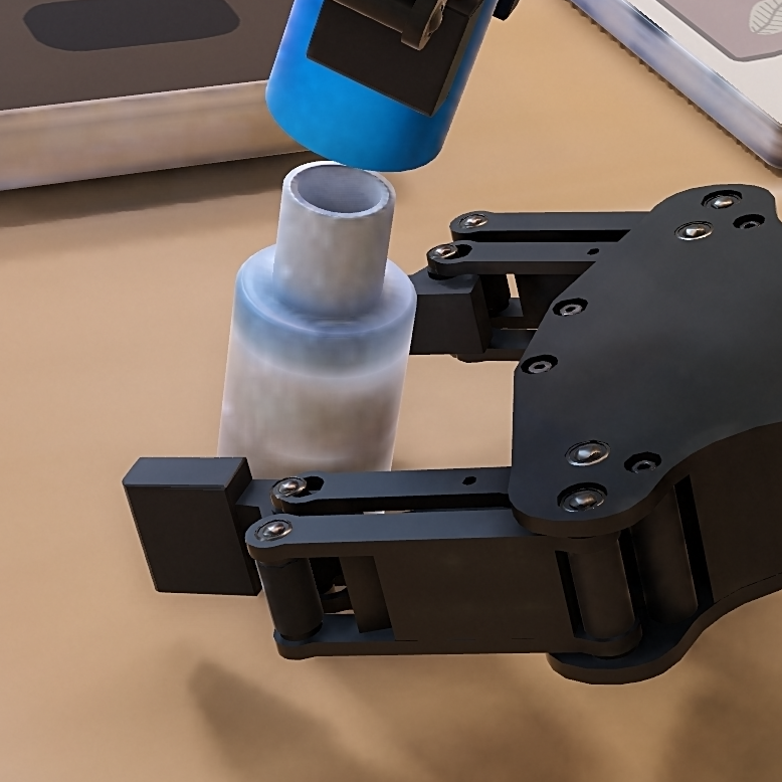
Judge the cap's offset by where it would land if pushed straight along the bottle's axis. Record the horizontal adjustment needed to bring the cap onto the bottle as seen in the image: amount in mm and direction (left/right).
0.8 mm left

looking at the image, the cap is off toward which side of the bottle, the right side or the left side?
the right side

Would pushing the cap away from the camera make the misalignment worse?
Yes

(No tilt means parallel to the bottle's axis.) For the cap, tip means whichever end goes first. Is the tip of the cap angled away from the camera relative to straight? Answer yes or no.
yes

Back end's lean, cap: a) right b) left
a

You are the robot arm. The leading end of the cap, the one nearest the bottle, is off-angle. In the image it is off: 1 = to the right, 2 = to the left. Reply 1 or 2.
2

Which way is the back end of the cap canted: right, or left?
It's canted right.
